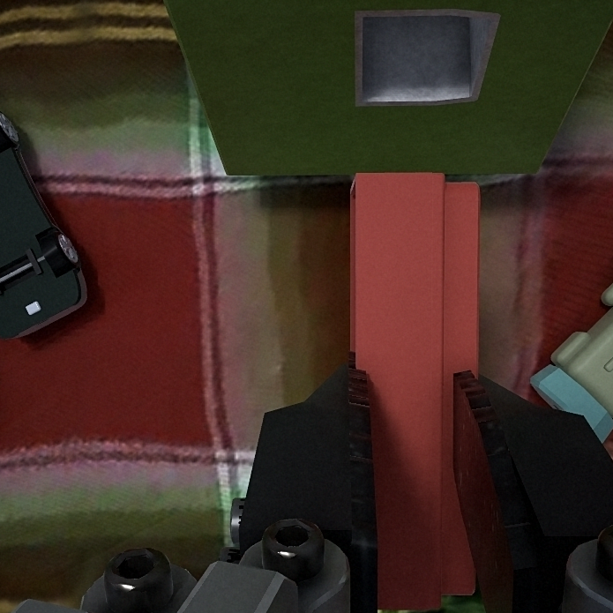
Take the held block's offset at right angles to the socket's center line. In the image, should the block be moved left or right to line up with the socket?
Right
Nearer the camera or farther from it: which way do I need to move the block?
Farther from it.
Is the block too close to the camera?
Yes.
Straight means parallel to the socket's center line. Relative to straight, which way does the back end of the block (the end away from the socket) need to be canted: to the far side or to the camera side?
Camera side
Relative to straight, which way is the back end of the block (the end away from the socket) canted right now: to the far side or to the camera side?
Far side
